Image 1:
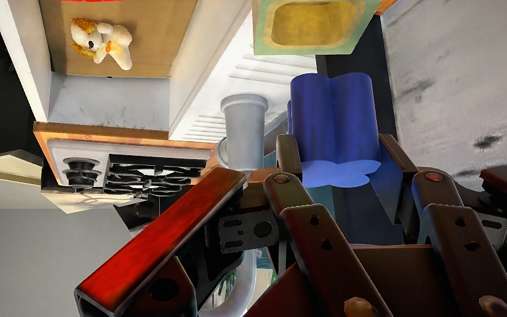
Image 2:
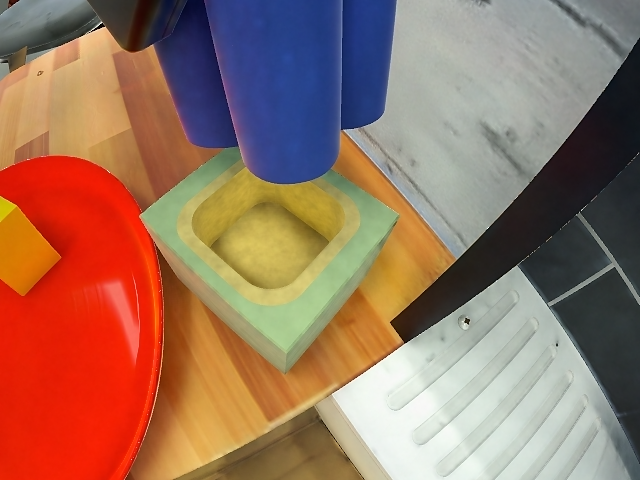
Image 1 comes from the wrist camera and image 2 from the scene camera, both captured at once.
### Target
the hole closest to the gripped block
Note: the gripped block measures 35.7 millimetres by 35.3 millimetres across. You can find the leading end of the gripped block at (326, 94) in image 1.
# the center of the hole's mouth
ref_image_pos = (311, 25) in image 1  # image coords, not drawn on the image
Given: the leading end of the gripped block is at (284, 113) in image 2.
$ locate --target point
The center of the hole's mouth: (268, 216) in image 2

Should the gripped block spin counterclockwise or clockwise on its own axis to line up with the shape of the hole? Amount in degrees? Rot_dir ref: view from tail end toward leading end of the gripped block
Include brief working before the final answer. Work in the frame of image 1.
Across its leading end, its midline runs from (288, 94) to (365, 93)
Matched to the hole, that would run from (288, 93) to (364, 95)
So it's rolled about 3° counterclockwise
=> 3° clockwise
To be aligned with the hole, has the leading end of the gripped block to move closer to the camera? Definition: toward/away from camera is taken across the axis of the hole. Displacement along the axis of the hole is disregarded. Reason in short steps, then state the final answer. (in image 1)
Image 1: leading end at (326, 94), hole at (311, 25)
Image 2: leading end at (284, 113), hole at (268, 216)
Let g be the gap along the axis, d the offset away from image 1's camera, and s the offset to the right in image 1
s ≈ 4.6 mm
In image 1 it looks 30.8 mm out along the axis: 0.85 g + 0.52 d - 0.01 s = 30.8
In image 2 it looks 4.0 mm across the axis (right is positive): 0.86 d + 0.51 s = 4.0
Solving: g = 35.1 mm, d = 1.9 mm
=> yes
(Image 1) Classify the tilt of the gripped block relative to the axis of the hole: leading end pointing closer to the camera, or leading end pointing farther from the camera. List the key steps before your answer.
Leading end at (326, 94)
30 mm back along its center line: (331, 154)
If it were straight, that would be at (332, 157)
The difference has a component of 2.2 px closer to the camera
At about 0.52 px/mm, that's 2.2 / 0.52 = 4.2 mm
Its tail end leans asin(4.2 / 30) = 8° that way, so its leading end points farther from the camera
=> farther
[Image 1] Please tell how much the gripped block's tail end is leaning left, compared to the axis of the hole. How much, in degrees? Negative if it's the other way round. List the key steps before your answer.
Leading end at (326, 94)
30 mm back along its center line: (331, 154)
If it were straight, that would be at (332, 157)
The difference has a component of 0.5 px left
At about 2.33 px/mm, that's 0.5 / 2.33 = 0.2 mm
Its tail end leans asin(0.2 / 30) = 0° that way
=> 0
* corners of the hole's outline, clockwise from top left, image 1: (276, 1), (361, 1), (339, 45), (269, 45)
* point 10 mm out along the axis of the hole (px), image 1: (312, 44)
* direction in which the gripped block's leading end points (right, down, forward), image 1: [0.00, -0.93, 0.37]
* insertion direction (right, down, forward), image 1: [-0.04, -0.97, 0.23]
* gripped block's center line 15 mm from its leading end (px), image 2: (277, 49)
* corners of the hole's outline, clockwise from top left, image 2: (179, 221), (265, 151), (356, 213), (273, 303)
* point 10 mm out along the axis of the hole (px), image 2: (267, 195)
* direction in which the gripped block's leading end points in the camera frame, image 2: [0.03, 0.54, 0.84]
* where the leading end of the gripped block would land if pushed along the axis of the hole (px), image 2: (281, 207)
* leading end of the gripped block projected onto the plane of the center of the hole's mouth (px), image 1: (321, 26)
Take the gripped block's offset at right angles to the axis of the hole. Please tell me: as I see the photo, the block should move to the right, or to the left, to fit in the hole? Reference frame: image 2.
To the left
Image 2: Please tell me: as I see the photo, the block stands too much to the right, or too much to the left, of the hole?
Too much to the right
